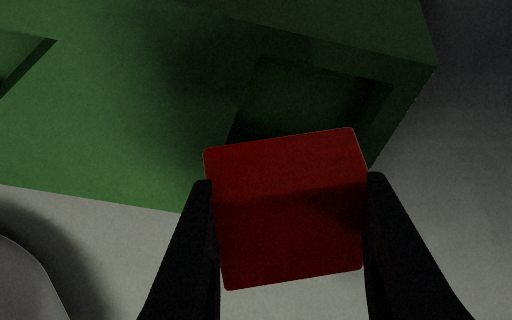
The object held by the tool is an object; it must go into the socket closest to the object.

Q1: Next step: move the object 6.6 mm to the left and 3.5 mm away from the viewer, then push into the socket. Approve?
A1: No. That move goes the wrong way. Swing the object's back end 8° to the left, pivoting on its leading end. Twist it 20° clockwise, as seen from its back end. Shift the object 6.6 mm to the right and 3.5 mm away from the viewer. Then push it straight in.

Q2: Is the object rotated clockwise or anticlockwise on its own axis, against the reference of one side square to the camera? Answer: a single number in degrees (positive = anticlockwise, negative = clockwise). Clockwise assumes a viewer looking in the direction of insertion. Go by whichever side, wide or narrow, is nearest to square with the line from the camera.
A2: -6

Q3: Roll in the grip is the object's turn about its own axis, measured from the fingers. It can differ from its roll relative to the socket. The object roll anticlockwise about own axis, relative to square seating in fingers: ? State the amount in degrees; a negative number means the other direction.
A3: +1

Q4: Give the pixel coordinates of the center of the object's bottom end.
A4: [280, 185]

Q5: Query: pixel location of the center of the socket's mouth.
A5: [304, 119]

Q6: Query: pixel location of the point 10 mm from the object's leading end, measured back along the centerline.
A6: [288, 220]

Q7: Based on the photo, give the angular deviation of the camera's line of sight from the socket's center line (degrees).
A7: 45

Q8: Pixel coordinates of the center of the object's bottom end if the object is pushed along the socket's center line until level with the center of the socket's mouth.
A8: [277, 111]

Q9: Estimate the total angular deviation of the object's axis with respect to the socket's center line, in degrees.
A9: 8
